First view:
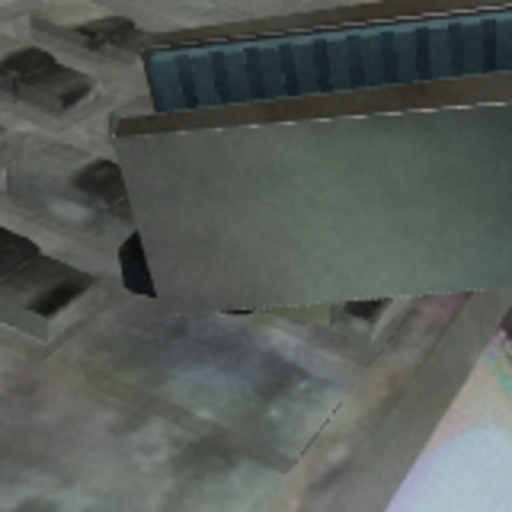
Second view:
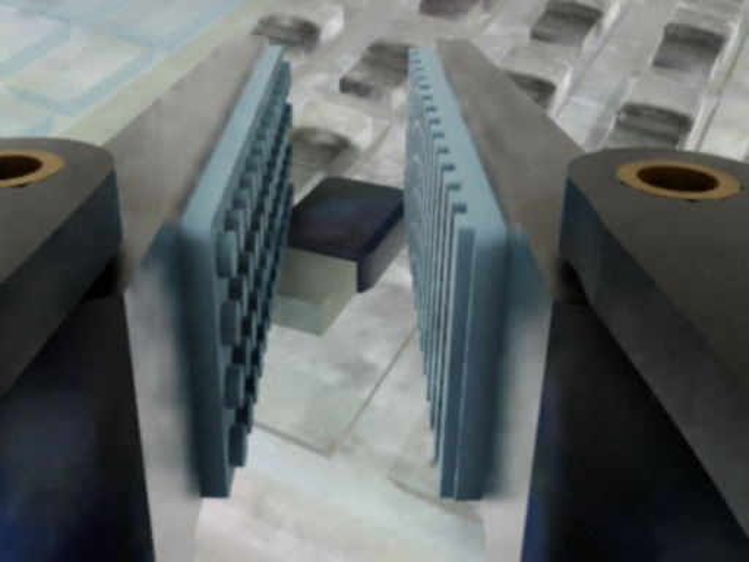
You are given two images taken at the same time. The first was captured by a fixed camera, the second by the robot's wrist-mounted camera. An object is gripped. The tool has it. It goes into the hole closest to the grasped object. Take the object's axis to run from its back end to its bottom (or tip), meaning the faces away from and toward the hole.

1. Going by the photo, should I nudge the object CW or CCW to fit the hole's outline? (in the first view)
Nudge it 5° CW.
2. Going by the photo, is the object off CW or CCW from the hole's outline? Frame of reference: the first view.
It's off 5° CCW.
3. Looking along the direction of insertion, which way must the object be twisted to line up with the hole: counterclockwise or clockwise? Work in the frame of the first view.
clockwise
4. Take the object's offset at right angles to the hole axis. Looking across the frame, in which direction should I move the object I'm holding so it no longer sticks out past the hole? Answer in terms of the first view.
To the left.
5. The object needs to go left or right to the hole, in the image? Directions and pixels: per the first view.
Left
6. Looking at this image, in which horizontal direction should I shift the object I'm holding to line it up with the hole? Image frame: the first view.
To the left.
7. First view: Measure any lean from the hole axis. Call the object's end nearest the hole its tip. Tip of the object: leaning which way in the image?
Right
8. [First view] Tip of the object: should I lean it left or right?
Left.
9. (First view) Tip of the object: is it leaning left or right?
Right.
